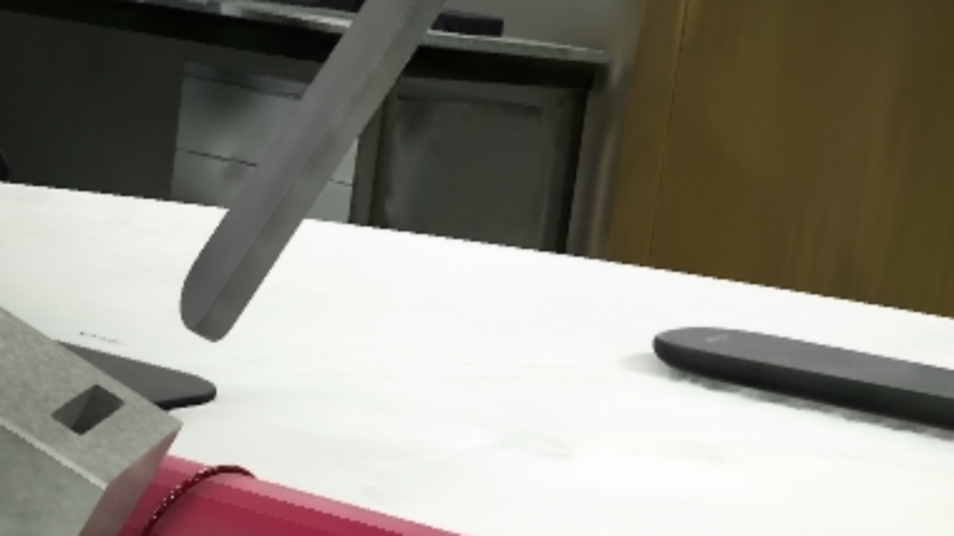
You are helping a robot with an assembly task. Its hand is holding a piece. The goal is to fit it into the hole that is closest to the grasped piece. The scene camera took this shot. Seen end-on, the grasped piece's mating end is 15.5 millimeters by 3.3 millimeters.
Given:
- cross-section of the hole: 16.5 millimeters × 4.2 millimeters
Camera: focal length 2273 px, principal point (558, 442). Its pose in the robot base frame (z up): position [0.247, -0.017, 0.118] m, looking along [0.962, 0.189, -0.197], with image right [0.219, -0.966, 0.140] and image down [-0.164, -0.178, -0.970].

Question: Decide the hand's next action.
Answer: Tilt the piece's rear end 2° left, pivoting on its leading end. Turn it 24° clockwise, as seen from its rear end. Shift the piece 5.0 mm left and 2.9 mm to the far side. Then slide it straight in.
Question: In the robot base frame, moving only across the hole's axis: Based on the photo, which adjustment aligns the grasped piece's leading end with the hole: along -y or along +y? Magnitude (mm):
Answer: +y, 5.1 mm
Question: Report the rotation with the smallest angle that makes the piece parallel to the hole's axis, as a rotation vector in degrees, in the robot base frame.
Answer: [-2, -1, 0]
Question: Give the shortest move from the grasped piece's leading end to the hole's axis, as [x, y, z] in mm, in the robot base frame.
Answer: [1.4, 5.1, 2.3]
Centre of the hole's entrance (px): (88, 408)
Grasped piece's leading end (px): (193, 323)
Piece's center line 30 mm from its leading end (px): (343, 92)
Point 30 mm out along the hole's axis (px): (222, 180)
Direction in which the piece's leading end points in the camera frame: [-0.56, 0.79, 0.24]
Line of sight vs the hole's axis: 70°
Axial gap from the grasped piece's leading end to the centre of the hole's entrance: 15.5 mm
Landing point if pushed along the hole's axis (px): (124, 439)
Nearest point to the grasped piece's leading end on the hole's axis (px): (156, 292)
